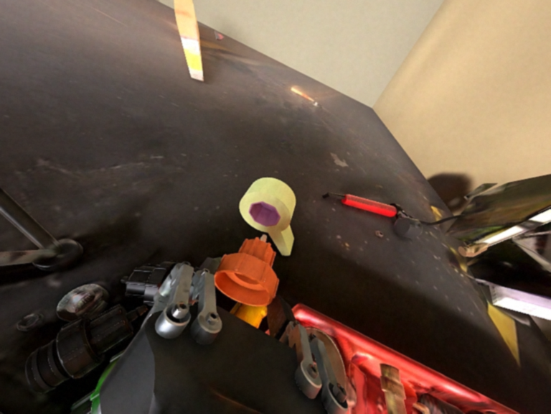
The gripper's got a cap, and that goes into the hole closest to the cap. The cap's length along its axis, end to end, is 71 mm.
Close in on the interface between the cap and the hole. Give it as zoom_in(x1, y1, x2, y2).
zoom_in(190, 180, 320, 310)
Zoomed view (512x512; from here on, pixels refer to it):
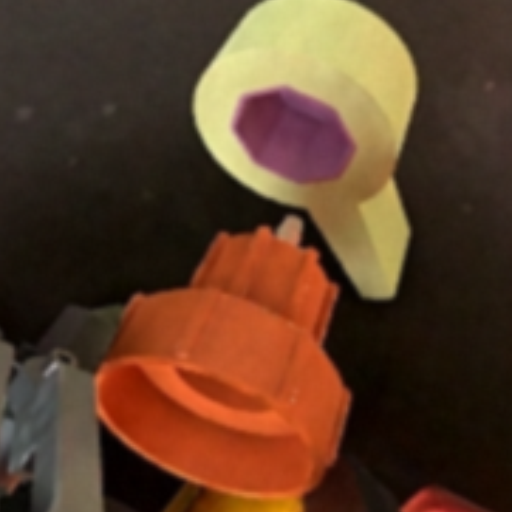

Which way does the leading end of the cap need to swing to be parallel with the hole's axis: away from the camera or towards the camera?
Towards

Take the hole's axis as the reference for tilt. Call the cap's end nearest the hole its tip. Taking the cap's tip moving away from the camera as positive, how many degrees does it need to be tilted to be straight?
-4°

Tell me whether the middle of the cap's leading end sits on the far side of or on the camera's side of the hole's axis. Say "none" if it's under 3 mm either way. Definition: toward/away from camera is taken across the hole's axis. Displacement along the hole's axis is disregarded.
Far side

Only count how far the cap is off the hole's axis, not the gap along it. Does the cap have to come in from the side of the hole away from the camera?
Yes
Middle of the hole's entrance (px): (291, 138)
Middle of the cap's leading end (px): (294, 222)
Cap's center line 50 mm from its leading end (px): (236, 357)
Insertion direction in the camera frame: [0.27, -0.63, 0.73]
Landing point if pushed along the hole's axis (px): (320, 160)
